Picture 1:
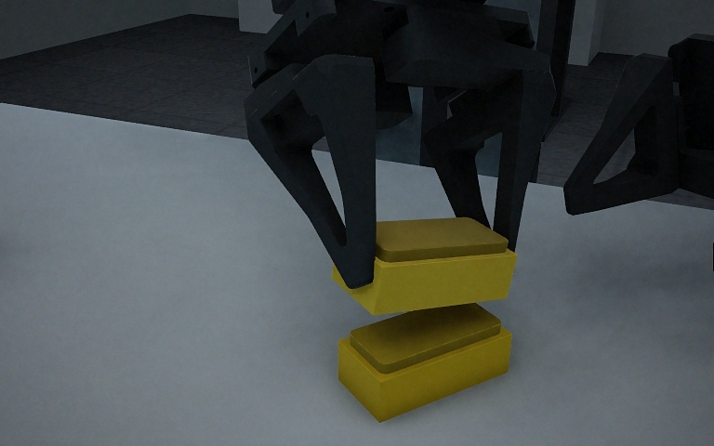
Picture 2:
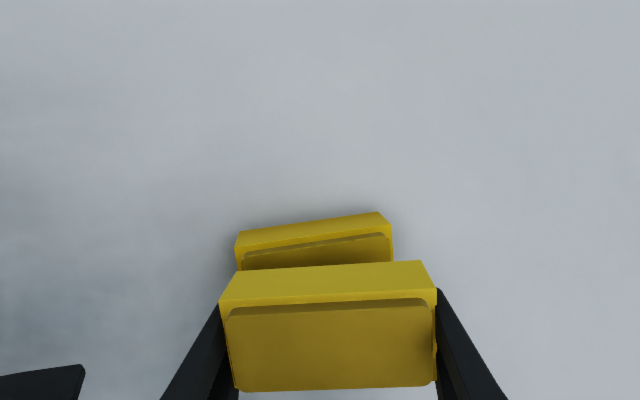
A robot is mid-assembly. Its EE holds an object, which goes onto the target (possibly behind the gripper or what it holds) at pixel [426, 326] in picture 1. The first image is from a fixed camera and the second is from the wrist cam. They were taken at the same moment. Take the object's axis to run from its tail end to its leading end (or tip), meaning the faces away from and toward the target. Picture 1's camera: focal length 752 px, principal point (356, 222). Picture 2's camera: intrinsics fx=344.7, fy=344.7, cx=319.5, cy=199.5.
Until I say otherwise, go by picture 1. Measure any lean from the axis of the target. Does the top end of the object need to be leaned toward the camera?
Yes
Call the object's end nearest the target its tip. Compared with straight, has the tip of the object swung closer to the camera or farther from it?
closer
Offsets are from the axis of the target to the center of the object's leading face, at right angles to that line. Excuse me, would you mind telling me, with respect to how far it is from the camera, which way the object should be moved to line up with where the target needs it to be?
Nearer the camera
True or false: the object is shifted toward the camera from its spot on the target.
False
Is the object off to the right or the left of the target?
It's off to the left.
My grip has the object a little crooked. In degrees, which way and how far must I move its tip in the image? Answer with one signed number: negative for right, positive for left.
-8°
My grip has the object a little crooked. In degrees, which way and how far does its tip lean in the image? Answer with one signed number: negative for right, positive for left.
8°
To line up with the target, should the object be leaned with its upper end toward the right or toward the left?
Its upper end should be leaned toward the left.
